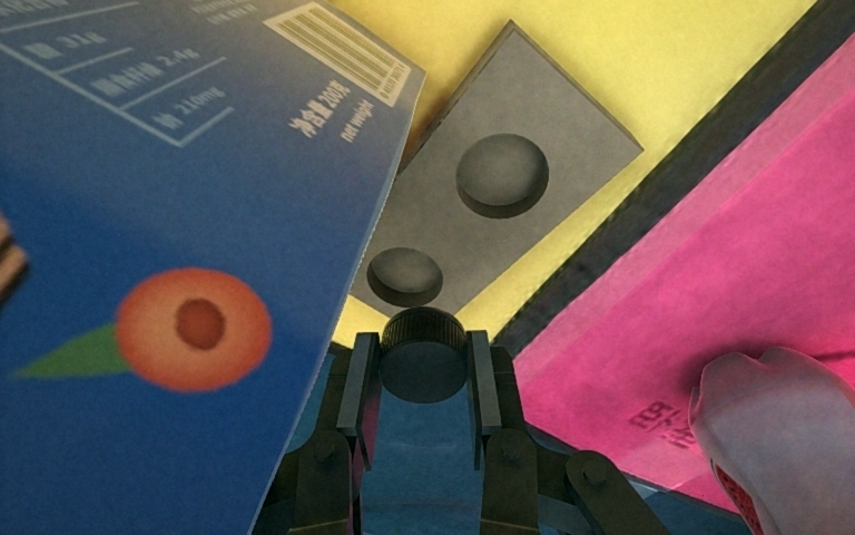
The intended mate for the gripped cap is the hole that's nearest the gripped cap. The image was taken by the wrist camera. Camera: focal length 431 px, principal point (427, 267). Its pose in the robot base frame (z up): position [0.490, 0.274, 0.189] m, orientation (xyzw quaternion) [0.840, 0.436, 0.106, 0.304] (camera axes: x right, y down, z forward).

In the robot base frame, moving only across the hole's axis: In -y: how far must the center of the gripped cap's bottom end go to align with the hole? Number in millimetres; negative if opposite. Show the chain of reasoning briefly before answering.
Move right ≈ -11.2 mm, along [0.71, 0.71, 0.00]
Move away from the camera ≈ 1.3 mm, along [0.71, -0.71, 0.00]
y: -11.2 × 0.71 + 1.3 × -0.71 = -8.9 mm
Final answer: +8.9
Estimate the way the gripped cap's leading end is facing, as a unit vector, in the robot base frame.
[0.03, -0.11, -0.99]
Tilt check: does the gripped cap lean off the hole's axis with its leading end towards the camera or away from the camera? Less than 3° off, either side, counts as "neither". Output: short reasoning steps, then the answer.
If it were straight, the gripped cap would be seen about 47° from end-on
It's seen about 41° from end-on
Its back end leans 47 - 41 = 6° towards the camera, so its leading end points away from the camera
Final answer: Away
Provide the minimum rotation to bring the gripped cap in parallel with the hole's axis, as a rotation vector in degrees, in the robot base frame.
[6, 2, 0]
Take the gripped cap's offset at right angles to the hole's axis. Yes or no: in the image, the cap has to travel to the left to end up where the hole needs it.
Yes
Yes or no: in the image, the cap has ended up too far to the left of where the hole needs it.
No
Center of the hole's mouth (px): (404, 279)
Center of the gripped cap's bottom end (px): (424, 339)
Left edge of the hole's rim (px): (366, 272)
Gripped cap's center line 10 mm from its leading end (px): (423, 359)
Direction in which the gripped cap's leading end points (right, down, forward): [0.02, -0.53, 0.85]
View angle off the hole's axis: 40°
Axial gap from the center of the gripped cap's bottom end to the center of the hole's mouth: 33.1 mm
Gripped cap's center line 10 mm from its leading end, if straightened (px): (421, 361)
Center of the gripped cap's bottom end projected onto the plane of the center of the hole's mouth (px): (431, 281)
